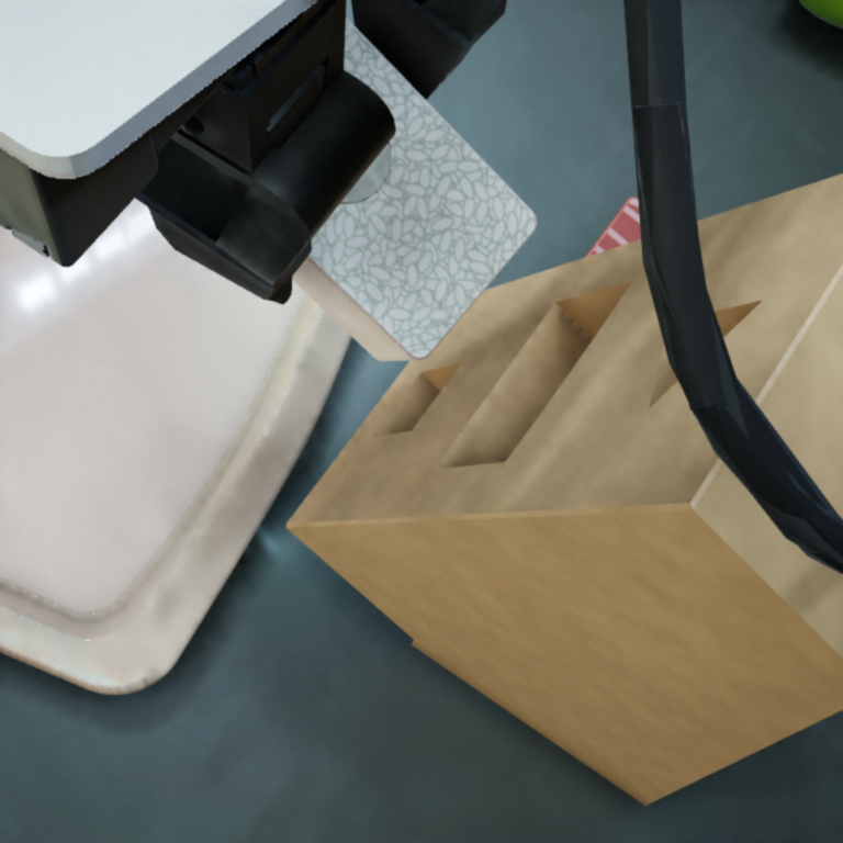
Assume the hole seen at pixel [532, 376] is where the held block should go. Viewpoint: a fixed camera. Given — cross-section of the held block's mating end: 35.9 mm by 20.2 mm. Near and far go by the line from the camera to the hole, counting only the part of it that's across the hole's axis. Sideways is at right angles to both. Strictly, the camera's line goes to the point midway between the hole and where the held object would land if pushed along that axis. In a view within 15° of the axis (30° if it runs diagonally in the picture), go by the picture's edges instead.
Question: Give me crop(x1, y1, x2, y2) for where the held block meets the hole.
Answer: crop(280, 140, 730, 590)
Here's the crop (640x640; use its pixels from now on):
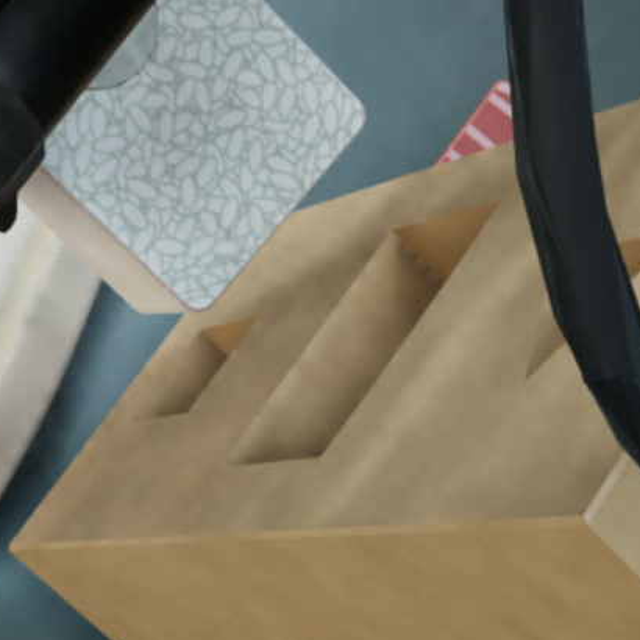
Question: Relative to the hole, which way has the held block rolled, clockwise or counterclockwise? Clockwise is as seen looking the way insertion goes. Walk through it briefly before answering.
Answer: Across its leading end, its midline runs from [176, 320] to [341, 124]
Matched to the hole, that would run from [184, 319] to [332, 128]
So it's rolled about 9° clockwise
Answer: clockwise
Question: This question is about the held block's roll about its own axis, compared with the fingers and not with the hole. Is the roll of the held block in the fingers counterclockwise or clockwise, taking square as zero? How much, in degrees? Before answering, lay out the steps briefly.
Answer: Across its leading end, its midline runs from [176, 320] to [341, 124]
Square in the fingers, that would run from [185, 319] to [330, 128]
So it's rolled about 10° clockwise
Answer: clockwise, 10°
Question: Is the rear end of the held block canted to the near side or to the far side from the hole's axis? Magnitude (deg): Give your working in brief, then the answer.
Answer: If it were straight, the held block would be seen about 75° from end-on
It's seen about 76° from end-on
Its rear end leans 76 - 75 = 1° to the far side, so its leading end points to the near side
Answer: far side, 1°
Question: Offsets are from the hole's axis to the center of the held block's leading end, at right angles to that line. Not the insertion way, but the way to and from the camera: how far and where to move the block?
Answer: 16.5 mm closer to the camera
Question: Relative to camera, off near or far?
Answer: Far
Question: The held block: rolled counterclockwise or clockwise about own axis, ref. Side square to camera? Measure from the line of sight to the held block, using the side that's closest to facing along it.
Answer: counterclockwise
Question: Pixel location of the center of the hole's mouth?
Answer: [359, 335]
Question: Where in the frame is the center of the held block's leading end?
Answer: [260, 221]
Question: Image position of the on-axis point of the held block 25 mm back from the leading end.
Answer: [124, 87]
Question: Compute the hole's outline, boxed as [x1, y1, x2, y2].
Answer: [219, 198, 504, 468]
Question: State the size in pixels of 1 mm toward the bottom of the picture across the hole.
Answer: 8.0
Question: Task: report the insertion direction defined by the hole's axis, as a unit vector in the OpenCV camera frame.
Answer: [0.70, 0.65, 0.30]
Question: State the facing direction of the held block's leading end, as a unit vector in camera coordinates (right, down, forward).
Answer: [0.70, 0.66, 0.28]
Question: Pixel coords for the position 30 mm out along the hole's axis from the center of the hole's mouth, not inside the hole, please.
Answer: [193, 171]
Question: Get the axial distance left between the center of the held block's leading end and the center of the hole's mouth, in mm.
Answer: 15.1 mm
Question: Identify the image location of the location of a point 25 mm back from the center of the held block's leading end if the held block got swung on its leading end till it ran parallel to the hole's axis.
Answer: [125, 87]
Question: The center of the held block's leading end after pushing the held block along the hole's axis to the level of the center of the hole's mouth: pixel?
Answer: [338, 298]
